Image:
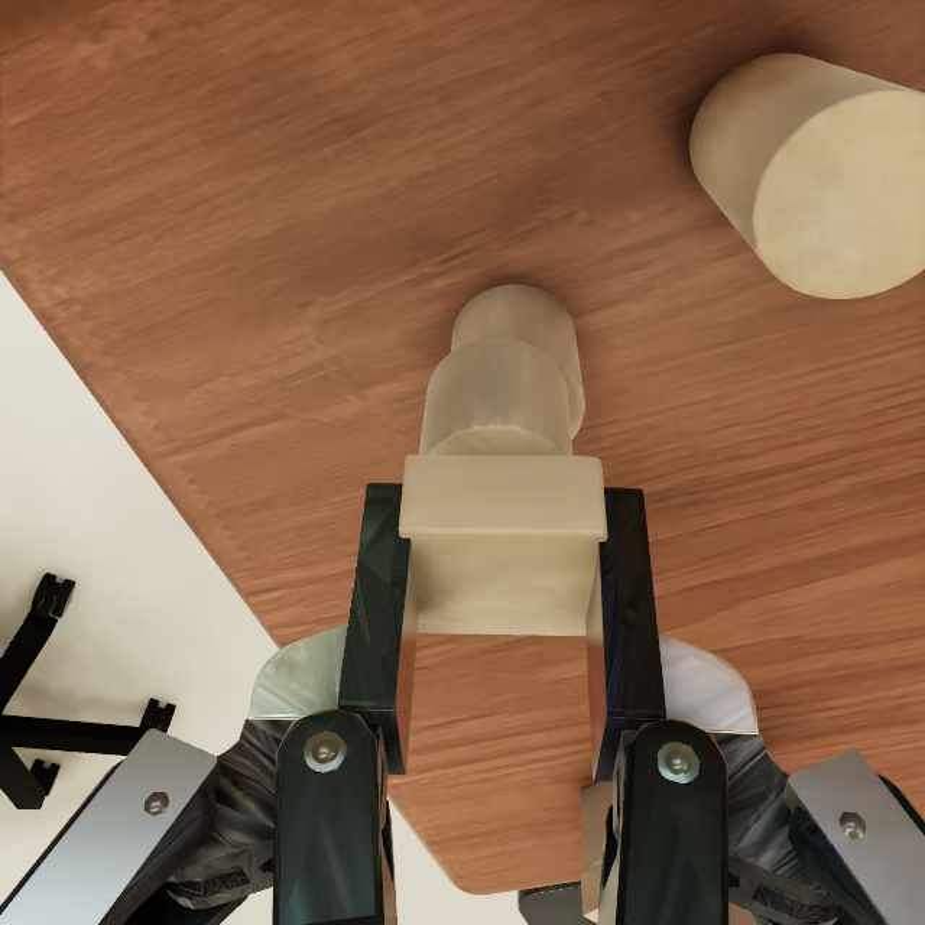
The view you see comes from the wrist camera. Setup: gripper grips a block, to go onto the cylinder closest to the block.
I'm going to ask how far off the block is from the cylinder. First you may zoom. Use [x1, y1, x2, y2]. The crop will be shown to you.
[380, 260, 750, 630]
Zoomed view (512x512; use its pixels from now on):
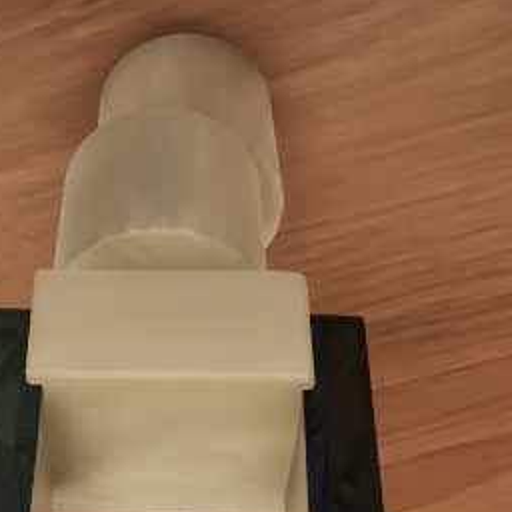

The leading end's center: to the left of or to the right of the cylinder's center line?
right

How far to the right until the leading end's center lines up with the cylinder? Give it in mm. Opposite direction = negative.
-2

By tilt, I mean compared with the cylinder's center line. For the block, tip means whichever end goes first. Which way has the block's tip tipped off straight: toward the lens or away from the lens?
Toward the lens, by 12°.

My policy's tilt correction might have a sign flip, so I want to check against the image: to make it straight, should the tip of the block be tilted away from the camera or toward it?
The tip should be tilted away from the camera.

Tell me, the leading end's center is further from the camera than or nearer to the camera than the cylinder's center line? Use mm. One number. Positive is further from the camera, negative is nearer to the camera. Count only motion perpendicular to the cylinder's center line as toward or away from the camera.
-8

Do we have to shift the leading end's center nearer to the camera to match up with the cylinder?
no

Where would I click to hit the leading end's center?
[171, 348]

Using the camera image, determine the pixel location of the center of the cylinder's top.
[157, 317]

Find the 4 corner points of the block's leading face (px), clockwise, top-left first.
[34, 265], [310, 267], [291, 420], [52, 417]

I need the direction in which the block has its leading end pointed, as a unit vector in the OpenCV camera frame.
[0.03, -0.76, 0.65]

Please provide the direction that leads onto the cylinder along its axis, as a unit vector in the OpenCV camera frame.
[0.03, -0.62, 0.79]

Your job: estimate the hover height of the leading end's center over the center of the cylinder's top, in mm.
15 mm

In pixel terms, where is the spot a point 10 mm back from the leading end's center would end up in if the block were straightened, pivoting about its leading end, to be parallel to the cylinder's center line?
[172, 407]

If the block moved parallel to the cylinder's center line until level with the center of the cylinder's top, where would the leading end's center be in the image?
[171, 268]
